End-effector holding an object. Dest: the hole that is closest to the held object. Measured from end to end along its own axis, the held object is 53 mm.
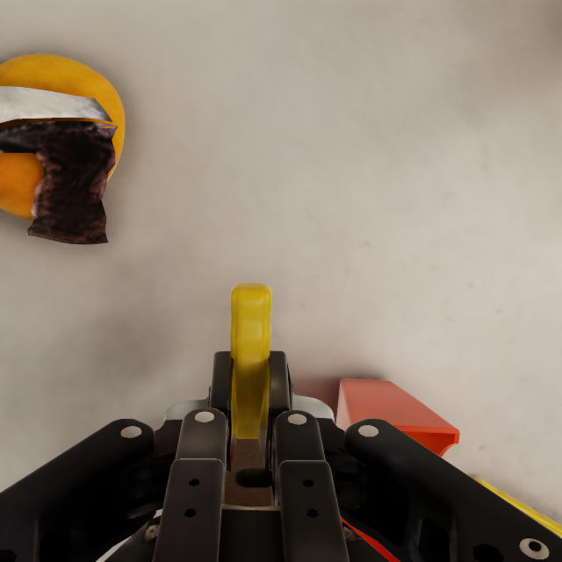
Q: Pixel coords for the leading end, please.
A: (248, 433)
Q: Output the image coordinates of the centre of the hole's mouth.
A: (256, 477)
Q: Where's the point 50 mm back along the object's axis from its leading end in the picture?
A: (250, 294)
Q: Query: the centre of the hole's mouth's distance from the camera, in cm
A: 22.1 cm
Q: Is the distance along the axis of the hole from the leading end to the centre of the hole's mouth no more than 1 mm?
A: no
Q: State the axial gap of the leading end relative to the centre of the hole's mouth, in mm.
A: 16 mm
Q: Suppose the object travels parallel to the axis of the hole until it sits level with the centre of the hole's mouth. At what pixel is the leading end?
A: (247, 477)
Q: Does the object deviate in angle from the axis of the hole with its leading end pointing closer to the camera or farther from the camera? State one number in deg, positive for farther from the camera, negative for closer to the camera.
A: 6
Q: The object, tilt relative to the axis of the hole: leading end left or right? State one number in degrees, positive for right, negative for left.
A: 1
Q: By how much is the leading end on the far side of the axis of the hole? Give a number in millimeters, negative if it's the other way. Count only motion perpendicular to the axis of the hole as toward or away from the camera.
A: 0
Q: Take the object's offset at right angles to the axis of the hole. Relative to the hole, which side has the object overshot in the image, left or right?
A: Left
